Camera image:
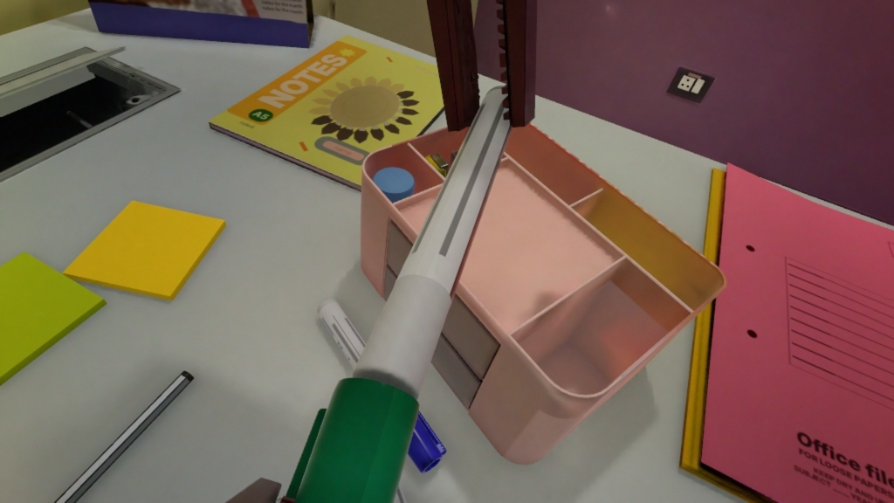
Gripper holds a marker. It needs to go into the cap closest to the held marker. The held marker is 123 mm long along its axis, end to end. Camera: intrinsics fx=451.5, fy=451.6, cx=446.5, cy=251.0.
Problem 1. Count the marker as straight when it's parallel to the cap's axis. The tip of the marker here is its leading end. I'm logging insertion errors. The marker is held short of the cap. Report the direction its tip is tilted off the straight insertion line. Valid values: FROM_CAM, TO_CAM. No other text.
TO_CAM

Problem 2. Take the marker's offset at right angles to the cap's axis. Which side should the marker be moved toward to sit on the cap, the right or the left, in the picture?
left

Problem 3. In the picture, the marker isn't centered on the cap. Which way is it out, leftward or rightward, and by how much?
Rightward, 0.6 mm

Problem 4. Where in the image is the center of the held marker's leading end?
(383, 389)

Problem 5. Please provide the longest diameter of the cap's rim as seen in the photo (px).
77 px

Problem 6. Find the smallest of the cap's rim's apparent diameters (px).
24 px

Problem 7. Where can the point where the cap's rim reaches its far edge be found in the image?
(375, 406)

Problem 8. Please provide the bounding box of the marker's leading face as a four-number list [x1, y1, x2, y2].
[350, 368, 417, 408]

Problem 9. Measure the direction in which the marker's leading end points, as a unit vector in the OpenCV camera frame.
[-0.27, 0.67, -0.69]

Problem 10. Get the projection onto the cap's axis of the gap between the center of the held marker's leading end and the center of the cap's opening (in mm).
1.5 mm

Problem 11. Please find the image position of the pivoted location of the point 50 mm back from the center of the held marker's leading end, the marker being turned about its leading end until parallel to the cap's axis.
(442, 201)

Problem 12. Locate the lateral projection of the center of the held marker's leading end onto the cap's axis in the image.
(380, 388)

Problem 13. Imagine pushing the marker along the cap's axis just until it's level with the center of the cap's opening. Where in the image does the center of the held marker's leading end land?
(381, 397)
